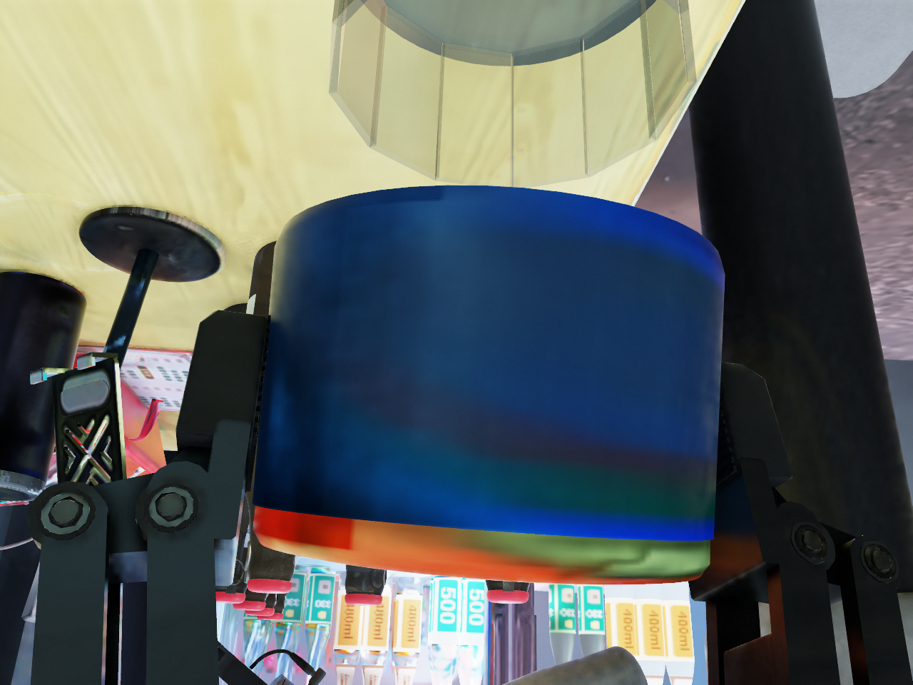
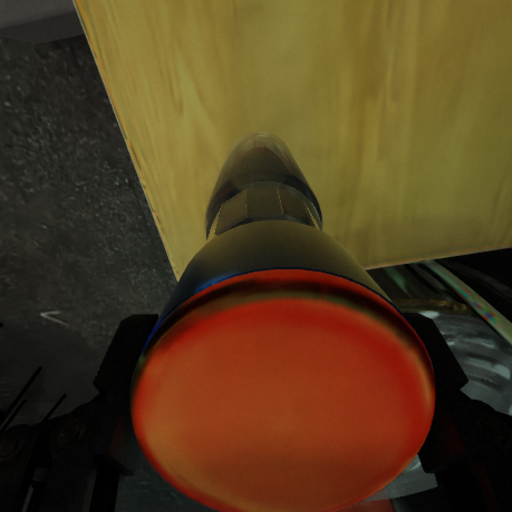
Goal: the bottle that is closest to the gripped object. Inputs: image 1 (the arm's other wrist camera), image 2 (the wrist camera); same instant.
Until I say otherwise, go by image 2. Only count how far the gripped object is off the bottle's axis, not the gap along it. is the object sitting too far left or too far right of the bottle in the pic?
too far right

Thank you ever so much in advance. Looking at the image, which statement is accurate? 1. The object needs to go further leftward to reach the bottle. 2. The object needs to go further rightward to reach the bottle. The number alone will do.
1

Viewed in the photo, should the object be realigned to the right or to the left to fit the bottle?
Left

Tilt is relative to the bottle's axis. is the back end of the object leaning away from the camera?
no

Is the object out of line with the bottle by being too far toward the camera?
Yes

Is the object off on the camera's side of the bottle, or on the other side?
the camera's side
